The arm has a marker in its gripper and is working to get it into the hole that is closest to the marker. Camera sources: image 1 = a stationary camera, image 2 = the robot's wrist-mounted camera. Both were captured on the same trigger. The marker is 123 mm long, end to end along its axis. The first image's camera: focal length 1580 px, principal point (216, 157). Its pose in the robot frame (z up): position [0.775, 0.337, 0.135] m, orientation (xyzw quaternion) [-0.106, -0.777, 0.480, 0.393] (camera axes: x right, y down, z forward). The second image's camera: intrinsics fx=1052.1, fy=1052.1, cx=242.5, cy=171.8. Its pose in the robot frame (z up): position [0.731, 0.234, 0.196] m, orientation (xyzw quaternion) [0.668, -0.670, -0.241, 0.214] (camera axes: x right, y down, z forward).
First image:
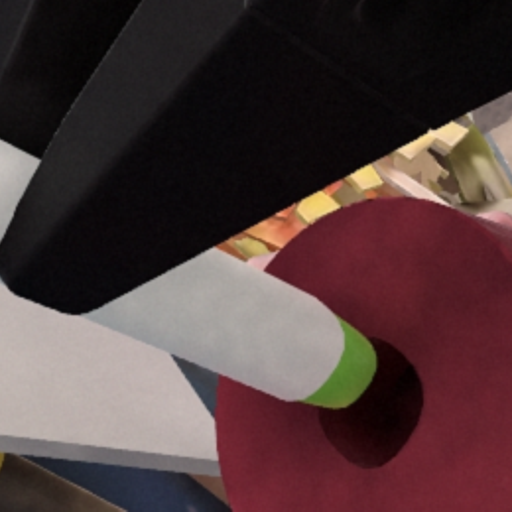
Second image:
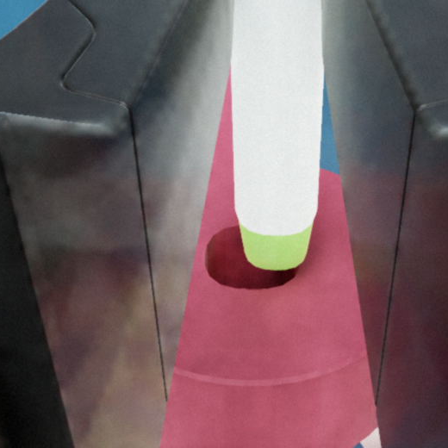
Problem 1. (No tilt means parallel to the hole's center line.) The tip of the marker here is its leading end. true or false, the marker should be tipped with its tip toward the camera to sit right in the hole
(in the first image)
true

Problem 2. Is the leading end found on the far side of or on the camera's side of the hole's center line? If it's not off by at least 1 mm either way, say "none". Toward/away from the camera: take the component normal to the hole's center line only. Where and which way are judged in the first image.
far side

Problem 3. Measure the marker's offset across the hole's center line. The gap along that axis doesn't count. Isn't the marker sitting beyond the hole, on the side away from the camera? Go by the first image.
Yes

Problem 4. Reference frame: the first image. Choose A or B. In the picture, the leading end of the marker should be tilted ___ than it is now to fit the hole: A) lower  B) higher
B
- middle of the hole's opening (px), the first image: (369, 402)
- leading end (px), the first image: (344, 369)
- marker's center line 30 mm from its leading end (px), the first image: (192, 299)
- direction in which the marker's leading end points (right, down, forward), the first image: [0.59, 0.34, 0.74]
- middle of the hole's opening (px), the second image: (252, 255)
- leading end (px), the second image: (275, 249)
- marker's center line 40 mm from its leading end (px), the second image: (277, 37)
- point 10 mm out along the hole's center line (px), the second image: (252, 204)
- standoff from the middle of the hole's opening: 3 mm
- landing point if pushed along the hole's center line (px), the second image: (275, 264)
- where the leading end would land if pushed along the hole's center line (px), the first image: (359, 372)

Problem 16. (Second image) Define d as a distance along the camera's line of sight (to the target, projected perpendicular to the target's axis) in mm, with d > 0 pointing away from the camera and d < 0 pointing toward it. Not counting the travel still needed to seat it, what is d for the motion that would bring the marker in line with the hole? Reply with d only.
2
